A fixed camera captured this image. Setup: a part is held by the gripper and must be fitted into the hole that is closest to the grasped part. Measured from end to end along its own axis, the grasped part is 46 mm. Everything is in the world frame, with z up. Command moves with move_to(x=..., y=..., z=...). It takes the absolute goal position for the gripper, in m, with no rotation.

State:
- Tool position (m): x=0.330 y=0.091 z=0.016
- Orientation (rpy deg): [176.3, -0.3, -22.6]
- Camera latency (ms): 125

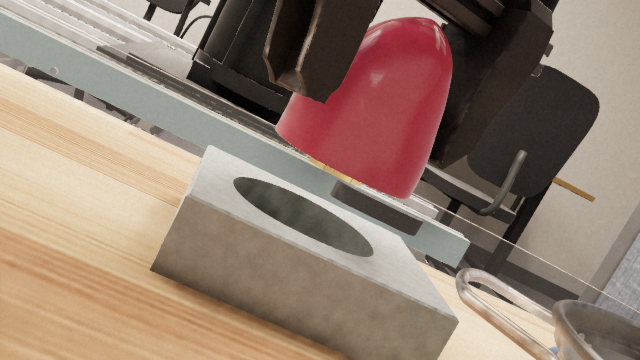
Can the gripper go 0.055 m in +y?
move_to(x=0.330, y=0.146, z=0.016)
